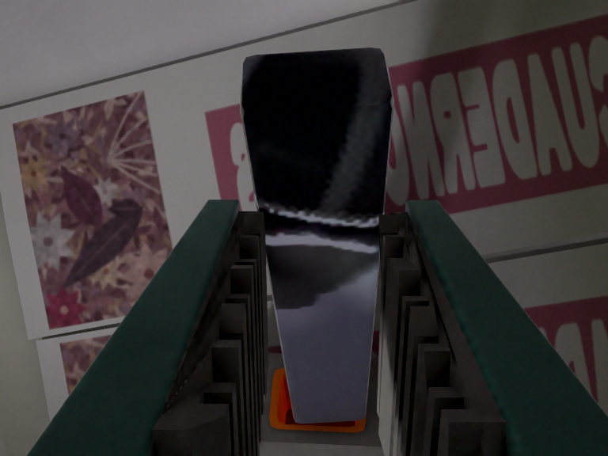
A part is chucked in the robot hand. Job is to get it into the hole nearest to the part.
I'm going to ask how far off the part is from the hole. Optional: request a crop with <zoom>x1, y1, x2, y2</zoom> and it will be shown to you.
<zoom>180, 216, 420, 456</zoom>
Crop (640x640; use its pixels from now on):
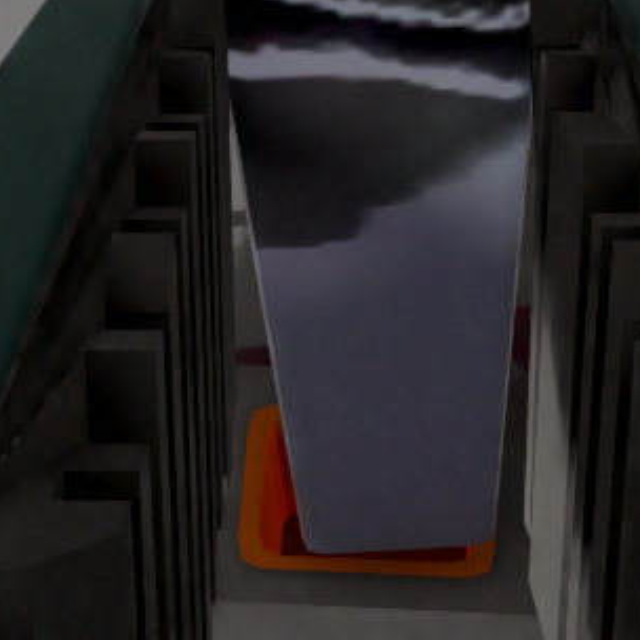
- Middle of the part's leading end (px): (396, 495)
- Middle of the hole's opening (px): (368, 488)
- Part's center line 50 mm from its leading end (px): (382, 179)
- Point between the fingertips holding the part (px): (378, 195)
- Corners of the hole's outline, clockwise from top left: (268, 416), (475, 424), (474, 563), (257, 554)
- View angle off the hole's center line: 21°
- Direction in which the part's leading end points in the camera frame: [0.05, 0.60, 0.80]
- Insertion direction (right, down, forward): [0.04, 0.60, 0.80]
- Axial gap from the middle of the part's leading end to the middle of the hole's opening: 3 mm

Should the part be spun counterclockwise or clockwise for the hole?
Clockwise

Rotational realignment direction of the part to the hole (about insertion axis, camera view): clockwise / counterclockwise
clockwise

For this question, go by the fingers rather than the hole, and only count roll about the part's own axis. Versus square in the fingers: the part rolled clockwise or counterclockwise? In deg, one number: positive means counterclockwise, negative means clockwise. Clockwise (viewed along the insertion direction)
3

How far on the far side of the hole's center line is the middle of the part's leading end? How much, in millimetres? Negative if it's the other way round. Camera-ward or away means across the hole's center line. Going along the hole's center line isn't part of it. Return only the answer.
-2

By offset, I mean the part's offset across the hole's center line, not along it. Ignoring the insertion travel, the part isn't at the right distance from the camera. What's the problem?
It's too close to the camera.

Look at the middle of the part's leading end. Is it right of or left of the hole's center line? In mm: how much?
Right, 2 mm
